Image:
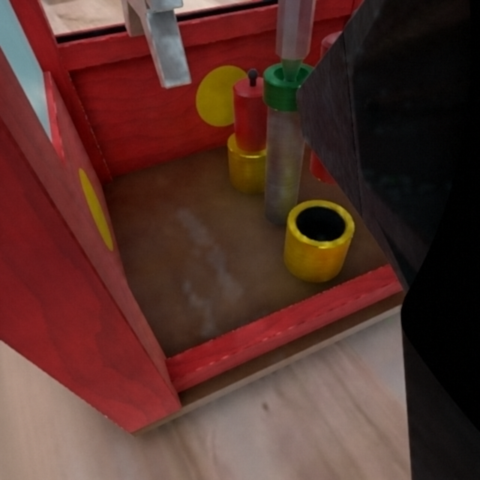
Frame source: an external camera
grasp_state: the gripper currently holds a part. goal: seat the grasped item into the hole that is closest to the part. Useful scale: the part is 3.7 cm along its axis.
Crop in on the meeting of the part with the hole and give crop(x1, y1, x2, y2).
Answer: crop(230, 110, 380, 260)
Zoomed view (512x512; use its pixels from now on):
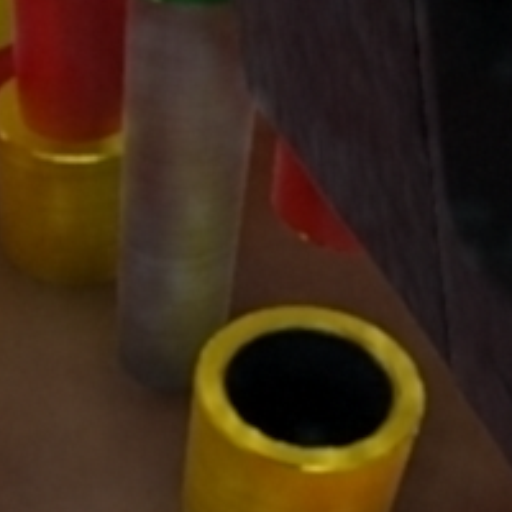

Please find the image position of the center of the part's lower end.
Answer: [360, 208]

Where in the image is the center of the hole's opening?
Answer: [308, 382]

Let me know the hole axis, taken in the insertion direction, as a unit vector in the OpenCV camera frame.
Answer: [0.03, 0.65, 0.76]

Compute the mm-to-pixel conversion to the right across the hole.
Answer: 11.5

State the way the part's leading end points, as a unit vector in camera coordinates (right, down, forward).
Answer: [0.06, 0.72, 0.70]

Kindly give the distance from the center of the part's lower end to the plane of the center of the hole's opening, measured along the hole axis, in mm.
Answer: 16.8

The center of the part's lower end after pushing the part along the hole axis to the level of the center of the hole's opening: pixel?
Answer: [326, 355]

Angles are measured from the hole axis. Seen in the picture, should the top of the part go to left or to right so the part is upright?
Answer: right

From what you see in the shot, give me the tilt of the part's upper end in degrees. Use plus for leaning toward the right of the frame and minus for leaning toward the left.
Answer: -3°

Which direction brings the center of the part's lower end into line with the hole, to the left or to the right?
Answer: left

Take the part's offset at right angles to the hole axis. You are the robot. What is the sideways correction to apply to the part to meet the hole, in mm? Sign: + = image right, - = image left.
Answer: -1.0 mm

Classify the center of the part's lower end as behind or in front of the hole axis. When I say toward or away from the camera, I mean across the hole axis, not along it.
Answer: behind

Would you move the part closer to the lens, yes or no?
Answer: Yes

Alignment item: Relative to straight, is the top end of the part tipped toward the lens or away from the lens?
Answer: The top end is tipped 5° away from the lens.
